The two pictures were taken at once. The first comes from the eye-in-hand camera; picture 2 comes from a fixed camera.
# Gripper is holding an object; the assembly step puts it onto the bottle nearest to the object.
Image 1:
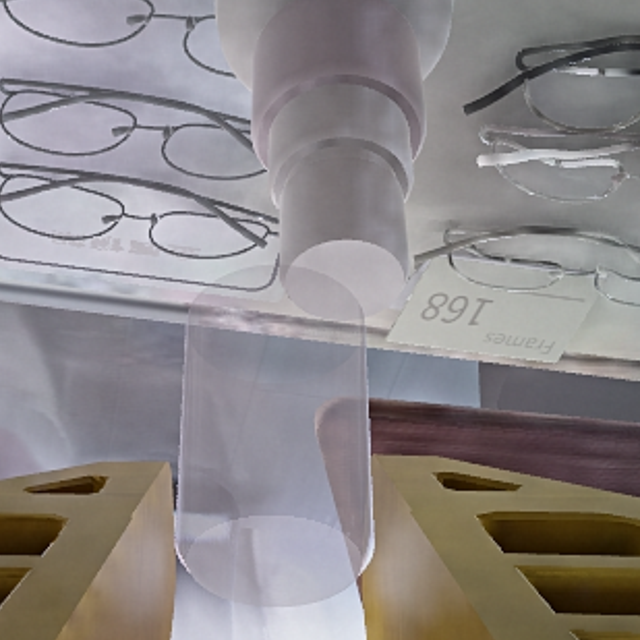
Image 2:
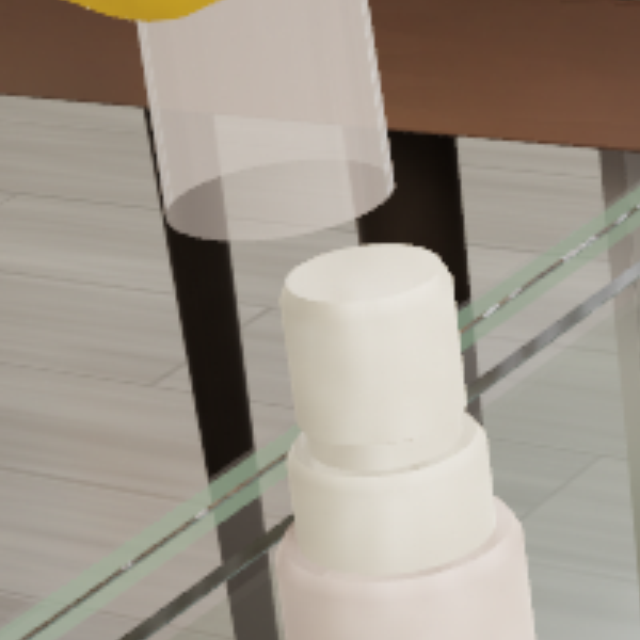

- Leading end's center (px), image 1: (275, 327)
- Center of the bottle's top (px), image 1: (344, 281)
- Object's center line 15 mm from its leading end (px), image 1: (274, 459)
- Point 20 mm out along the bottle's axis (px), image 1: (351, 448)
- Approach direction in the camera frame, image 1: [0.05, -0.77, 0.64]
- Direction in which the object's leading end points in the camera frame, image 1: [0.05, -0.76, 0.65]
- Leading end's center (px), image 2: (279, 198)
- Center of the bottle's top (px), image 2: (363, 272)
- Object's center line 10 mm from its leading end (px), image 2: (259, 64)
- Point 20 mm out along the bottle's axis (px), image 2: (330, 9)
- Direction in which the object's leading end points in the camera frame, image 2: [0.16, 0.90, 0.41]
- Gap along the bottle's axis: 8 mm
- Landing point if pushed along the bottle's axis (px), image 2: (294, 306)
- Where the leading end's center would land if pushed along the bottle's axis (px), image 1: (275, 263)

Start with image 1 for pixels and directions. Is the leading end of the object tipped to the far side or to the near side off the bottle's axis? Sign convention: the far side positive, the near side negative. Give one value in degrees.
+1

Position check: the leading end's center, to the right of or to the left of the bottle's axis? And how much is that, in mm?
7 mm left

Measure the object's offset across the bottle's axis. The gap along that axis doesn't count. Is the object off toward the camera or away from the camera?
toward the camera
